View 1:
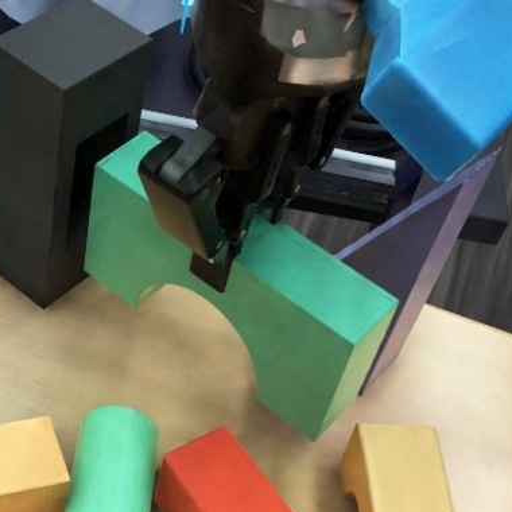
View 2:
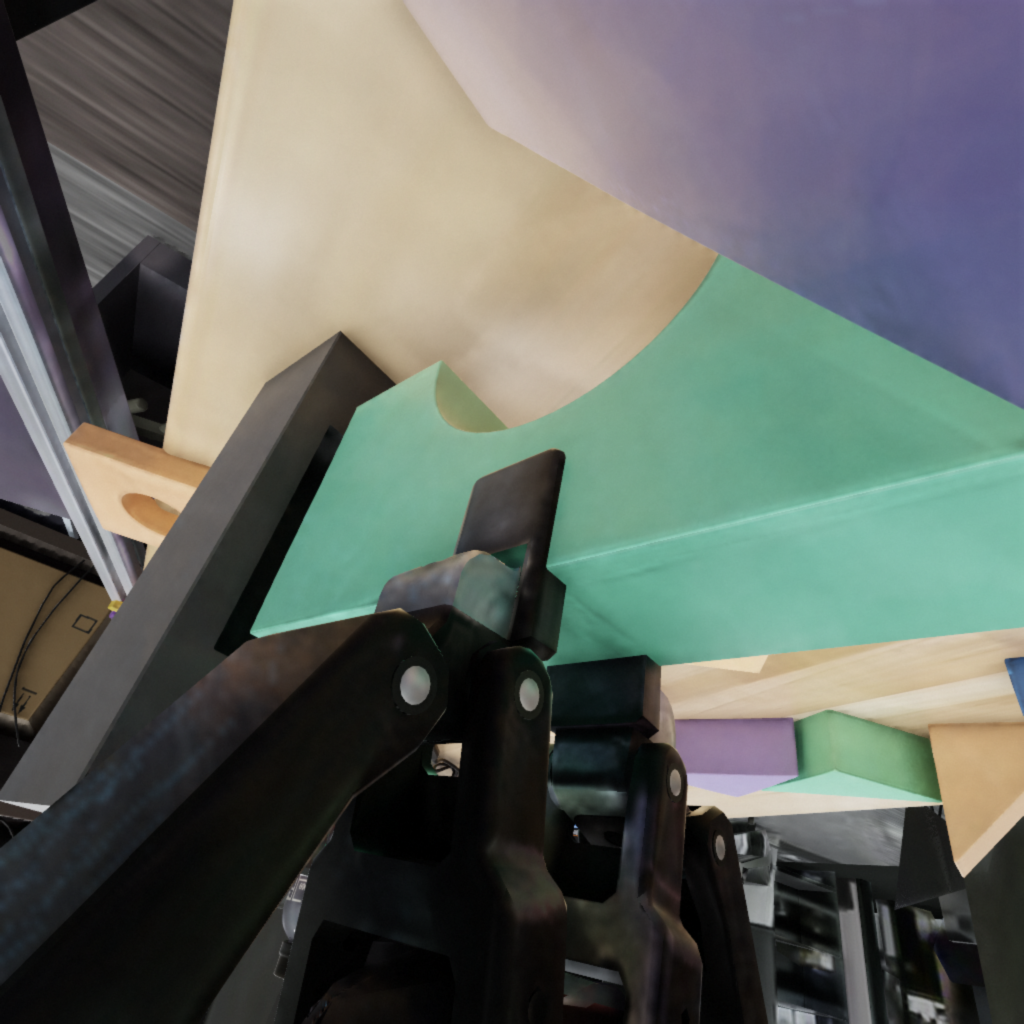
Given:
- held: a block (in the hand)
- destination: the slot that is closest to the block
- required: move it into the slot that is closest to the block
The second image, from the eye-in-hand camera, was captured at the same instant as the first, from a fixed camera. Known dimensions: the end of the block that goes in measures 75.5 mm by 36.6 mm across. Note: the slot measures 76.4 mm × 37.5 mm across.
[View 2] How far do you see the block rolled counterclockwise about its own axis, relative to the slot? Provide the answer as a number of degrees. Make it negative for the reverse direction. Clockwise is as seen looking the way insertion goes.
+1
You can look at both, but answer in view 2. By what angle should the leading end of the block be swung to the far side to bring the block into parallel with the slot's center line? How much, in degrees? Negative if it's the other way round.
0
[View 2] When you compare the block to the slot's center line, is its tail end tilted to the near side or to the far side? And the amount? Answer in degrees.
0°
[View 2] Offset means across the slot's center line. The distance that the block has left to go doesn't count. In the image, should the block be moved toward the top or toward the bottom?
Bottom
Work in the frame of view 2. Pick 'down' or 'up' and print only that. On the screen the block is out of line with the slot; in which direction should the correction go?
down
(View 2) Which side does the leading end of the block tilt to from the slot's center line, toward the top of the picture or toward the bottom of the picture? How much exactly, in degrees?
0°
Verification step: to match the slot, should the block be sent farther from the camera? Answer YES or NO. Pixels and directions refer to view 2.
NO
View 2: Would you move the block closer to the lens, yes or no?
Yes
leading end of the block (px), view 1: (112, 202)
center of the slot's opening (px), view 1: (95, 186)
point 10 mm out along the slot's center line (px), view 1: (110, 196)
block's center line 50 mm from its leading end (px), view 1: (187, 254)
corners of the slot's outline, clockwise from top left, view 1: (76, 144), (128, 112), (112, 222), (64, 255)
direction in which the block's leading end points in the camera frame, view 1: [-0.74, -0.55, 0.38]
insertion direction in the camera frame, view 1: [-0.75, -0.55, 0.37]
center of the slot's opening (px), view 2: (331, 556)
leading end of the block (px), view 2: (360, 540)
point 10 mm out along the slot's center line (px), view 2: (353, 549)
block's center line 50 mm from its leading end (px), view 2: (493, 495)
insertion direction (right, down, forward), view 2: [-0.78, 0.25, 0.58]
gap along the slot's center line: 12.1 mm
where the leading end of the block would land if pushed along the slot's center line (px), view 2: (334, 549)
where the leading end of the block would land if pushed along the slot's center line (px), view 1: (95, 189)
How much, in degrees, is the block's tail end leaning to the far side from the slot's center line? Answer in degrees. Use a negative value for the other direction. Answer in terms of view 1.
0
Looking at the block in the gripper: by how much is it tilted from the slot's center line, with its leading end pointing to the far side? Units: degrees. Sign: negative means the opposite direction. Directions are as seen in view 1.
0
